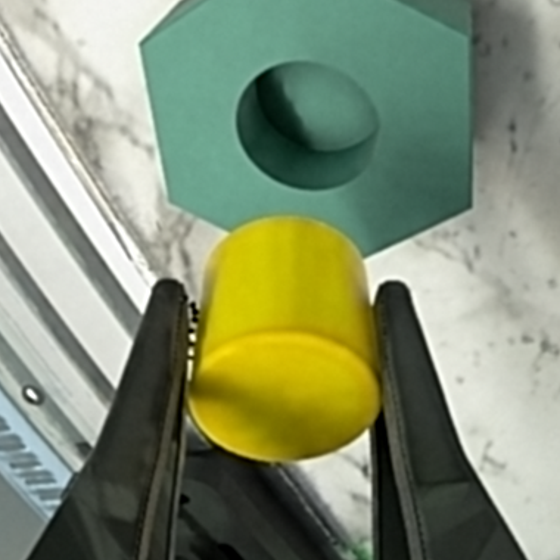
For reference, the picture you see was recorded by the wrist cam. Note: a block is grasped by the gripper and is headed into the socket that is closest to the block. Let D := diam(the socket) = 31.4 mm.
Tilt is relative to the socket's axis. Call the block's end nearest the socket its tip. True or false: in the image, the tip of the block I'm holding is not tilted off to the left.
False

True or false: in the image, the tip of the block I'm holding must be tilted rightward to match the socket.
True

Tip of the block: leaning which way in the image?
Left

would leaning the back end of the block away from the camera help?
yes

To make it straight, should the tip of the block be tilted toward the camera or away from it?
The tip should be tilted 4° toward the camera.

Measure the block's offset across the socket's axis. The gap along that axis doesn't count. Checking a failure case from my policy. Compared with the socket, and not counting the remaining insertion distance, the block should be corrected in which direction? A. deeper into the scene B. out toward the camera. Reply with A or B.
B

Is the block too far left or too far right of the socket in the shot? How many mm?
Right, 6 mm

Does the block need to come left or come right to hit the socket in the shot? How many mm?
Left, 6 mm

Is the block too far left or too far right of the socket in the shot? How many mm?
Right, 6 mm
